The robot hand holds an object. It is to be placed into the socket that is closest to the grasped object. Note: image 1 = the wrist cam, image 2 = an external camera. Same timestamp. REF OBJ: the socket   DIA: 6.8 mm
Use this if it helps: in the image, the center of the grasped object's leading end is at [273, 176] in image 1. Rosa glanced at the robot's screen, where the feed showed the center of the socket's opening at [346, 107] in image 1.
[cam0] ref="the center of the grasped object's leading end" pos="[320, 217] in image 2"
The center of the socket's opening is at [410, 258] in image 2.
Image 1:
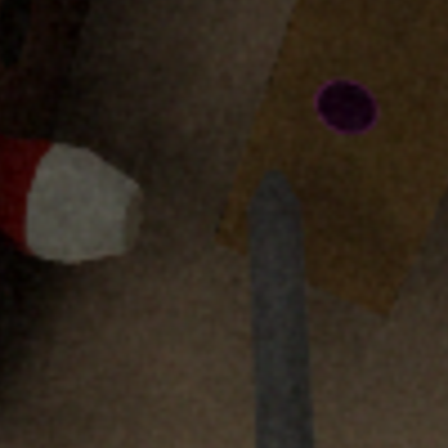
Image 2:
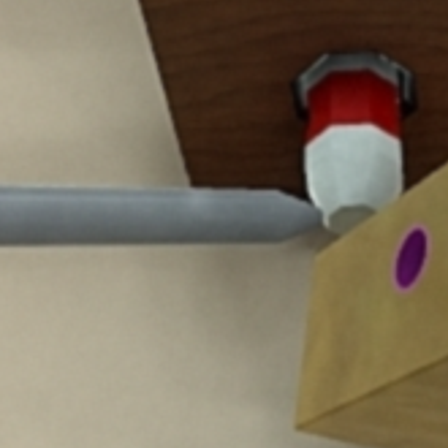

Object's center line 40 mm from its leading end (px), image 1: [284, 419]
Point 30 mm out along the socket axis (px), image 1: [264, 271]
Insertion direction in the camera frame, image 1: [0.36, -0.71, 0.61]
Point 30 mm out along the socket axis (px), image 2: [154, 180]
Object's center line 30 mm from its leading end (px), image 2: [68, 216]
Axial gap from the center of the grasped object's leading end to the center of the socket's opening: 8.9 mm
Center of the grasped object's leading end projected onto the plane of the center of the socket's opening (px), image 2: [389, 239]
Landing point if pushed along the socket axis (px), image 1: [297, 130]
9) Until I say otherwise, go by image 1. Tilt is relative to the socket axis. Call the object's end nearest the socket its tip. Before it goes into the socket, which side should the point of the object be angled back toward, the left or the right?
It should be angled back toward the right.
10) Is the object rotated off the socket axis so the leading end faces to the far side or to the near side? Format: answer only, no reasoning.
Far side
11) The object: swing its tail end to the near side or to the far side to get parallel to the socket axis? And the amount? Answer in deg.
Far side, 8°
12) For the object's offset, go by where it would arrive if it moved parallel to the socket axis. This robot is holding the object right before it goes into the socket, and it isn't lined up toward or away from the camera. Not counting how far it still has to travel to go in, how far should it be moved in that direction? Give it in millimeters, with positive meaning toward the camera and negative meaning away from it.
+6.2 mm
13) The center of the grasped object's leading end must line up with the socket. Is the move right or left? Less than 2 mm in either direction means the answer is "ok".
Right
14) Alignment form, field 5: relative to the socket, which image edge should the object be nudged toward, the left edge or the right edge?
Right edge
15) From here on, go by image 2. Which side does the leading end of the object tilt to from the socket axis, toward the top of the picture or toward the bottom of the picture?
Up
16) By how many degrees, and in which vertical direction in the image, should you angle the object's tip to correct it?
14° down
